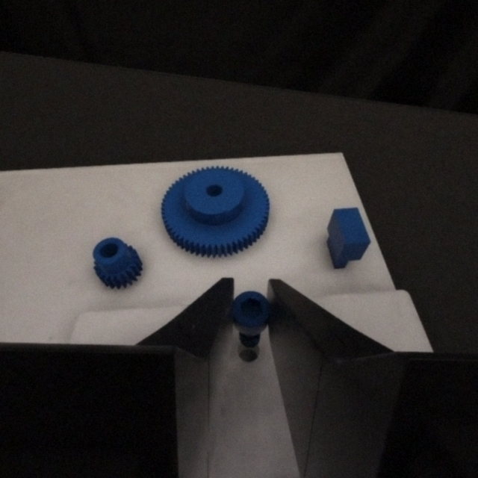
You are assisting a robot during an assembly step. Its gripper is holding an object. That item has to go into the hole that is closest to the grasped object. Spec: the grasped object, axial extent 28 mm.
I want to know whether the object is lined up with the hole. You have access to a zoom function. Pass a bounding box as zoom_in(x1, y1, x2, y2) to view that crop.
zoom_in(180, 300, 280, 400)
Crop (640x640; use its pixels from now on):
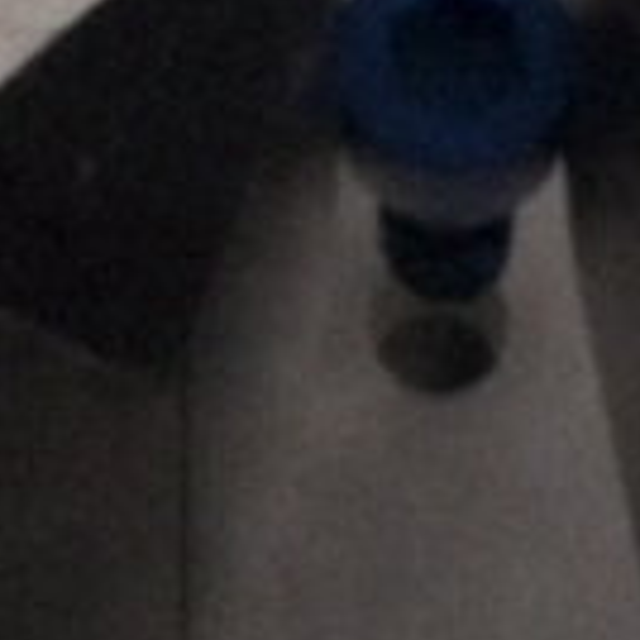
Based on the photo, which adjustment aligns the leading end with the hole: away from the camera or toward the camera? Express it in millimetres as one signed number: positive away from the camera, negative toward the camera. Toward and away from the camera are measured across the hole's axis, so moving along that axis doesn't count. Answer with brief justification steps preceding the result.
Leading end at x=445, y=237, hole at x=437, y=321
Gap along the axis ≈ 8.2 mm
Pushed straight in, it lands at x=443, y=278
Its miss has a component of 43.2 px away from the camera
Scale that way ≈ 15.68 px/mm
Offset = 43.2 / 15.68 = 2.8 mm
So: -2.8
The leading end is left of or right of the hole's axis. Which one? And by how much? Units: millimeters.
right, 0.3 mm
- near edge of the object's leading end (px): x=442, y=304
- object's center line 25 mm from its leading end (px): x=453, y=75
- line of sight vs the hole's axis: 16°
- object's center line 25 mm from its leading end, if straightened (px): x=454, y=82
